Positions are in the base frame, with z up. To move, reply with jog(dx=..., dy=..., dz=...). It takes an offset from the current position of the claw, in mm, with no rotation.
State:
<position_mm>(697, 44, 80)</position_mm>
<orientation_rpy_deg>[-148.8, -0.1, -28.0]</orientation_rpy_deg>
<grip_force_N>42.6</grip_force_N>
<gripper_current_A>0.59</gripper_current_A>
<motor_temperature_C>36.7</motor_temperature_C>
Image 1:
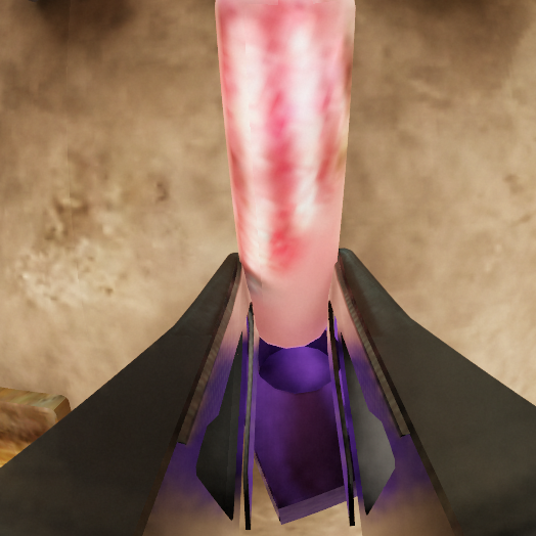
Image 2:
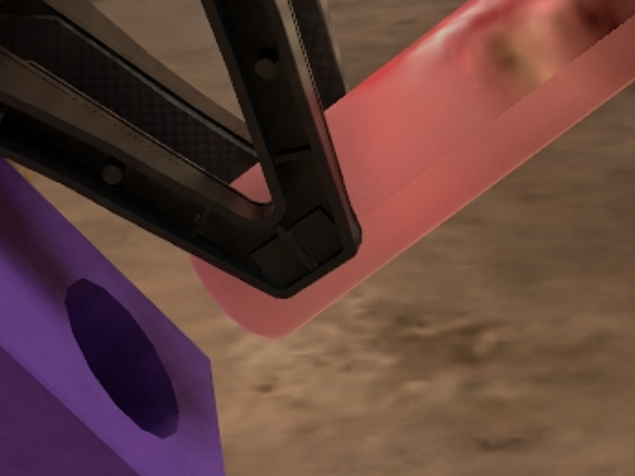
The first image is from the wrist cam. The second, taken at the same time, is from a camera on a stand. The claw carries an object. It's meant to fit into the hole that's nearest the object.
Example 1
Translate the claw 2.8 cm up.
jog(dx=0, dy=0, dz=28)
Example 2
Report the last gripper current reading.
0.59 A
